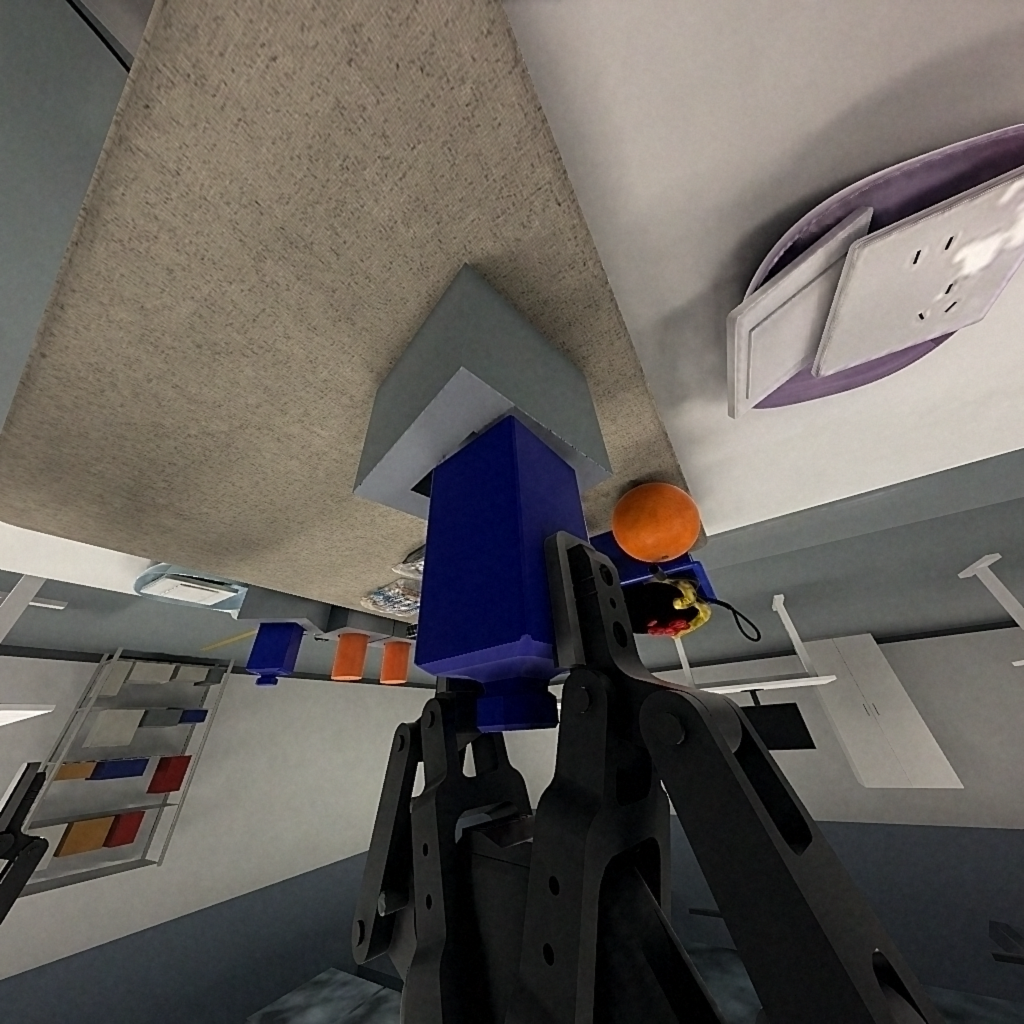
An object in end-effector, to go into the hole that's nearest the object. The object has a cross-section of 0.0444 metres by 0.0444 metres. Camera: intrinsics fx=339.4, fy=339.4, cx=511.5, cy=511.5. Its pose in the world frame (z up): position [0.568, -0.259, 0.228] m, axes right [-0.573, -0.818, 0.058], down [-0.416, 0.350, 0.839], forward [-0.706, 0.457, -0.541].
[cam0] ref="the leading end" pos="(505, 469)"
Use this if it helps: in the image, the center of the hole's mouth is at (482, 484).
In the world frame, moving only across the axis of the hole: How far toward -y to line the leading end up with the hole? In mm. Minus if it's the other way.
-17.5

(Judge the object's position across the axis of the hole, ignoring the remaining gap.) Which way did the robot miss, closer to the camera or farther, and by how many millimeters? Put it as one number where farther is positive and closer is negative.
-15.4 mm

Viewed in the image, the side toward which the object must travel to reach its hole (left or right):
Left

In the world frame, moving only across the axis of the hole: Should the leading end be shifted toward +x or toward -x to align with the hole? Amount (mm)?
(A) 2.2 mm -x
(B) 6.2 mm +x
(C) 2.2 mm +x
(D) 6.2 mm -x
D

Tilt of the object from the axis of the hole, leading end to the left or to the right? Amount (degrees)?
0 degrees

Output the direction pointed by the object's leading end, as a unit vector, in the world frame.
[-0.01, 0.00, -1.00]

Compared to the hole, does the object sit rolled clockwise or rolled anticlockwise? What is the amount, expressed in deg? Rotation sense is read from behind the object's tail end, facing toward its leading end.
clockwise, 6 degrees

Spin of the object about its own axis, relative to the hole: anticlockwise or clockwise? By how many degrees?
clockwise, 6 degrees

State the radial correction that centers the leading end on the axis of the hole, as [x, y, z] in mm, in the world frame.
[-6.2, 17.5, 0.0]

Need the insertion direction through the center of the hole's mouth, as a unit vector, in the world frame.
[0.00, 0.00, -1.00]

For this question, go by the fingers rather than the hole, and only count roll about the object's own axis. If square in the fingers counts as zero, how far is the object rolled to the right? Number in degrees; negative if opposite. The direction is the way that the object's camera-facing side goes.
+6

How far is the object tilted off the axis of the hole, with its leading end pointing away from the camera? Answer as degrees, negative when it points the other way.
0
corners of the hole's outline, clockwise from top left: (409, 489), (473, 430), (556, 479), (489, 522)
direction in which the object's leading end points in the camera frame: [-0.05, -0.84, 0.55]
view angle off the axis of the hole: 52 degrees
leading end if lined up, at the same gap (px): (483, 491)
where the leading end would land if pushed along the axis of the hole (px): (505, 462)
